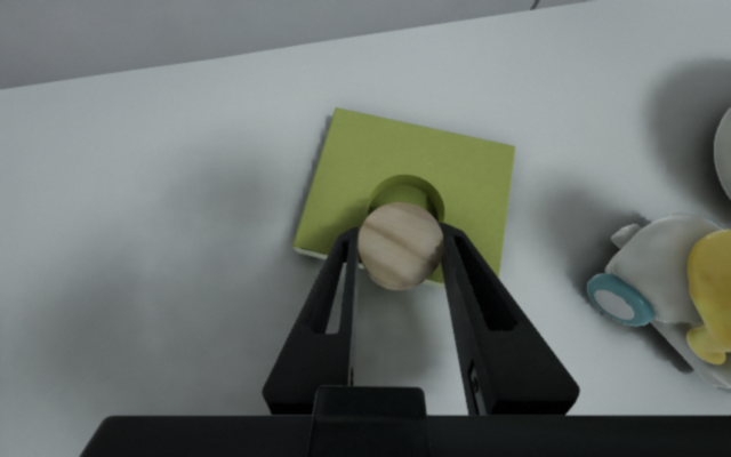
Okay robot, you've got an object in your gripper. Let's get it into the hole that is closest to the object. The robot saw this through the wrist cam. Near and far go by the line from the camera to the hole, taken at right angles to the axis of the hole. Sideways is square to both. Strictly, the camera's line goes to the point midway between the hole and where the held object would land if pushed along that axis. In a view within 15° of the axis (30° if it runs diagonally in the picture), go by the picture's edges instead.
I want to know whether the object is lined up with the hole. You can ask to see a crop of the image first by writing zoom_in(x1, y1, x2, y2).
zoom_in(240, 80, 570, 410)
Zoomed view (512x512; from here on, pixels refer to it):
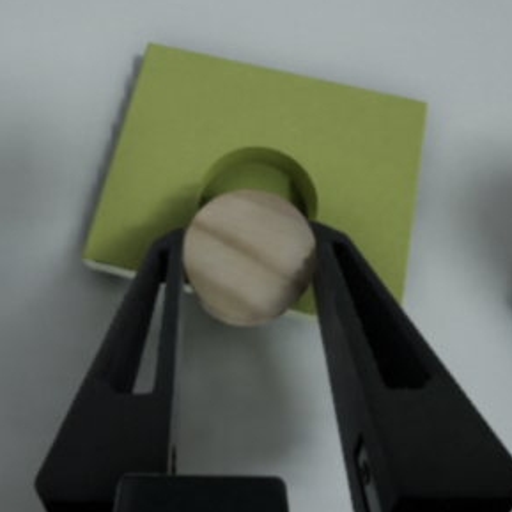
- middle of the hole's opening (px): (257, 201)
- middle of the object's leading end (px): (244, 269)
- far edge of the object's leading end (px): (268, 220)
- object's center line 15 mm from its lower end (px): (247, 257)
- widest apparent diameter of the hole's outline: 120 px
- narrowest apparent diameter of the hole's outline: 112 px
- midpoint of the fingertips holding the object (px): (246, 238)
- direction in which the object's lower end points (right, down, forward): [0.05, 0.27, 0.96]
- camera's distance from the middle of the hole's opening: 14.6 cm
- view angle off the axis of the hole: 20°
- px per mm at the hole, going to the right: 3.3
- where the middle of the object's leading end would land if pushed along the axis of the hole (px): (242, 273)
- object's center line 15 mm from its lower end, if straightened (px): (251, 257)
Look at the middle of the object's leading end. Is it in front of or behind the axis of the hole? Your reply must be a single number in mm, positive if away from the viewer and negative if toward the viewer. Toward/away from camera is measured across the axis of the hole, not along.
-22.0
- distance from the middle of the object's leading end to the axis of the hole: 22.6 mm
